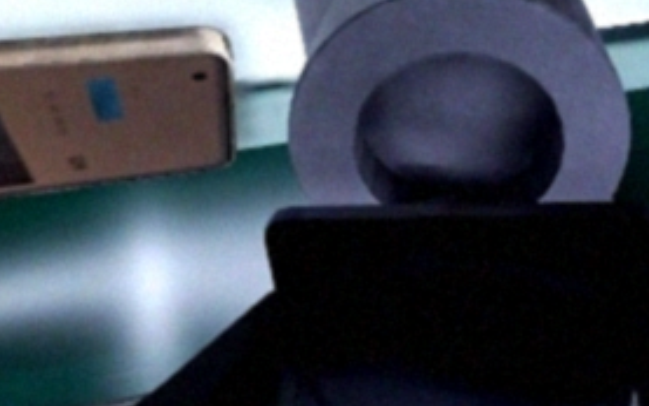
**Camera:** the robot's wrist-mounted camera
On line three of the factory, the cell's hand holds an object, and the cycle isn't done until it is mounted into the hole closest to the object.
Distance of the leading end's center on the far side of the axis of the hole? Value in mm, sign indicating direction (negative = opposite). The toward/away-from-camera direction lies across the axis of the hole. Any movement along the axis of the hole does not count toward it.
2.8
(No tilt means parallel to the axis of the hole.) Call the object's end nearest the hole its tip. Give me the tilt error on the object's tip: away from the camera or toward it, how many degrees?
Toward the camera, 4°
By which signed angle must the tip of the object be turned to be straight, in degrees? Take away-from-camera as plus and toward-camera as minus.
+4°
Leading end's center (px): [460, 253]
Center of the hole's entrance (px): [458, 148]
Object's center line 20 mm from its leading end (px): [463, 350]
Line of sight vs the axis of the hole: 32°
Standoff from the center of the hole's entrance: 29.3 mm
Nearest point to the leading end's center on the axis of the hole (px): [460, 240]
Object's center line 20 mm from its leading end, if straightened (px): [463, 343]
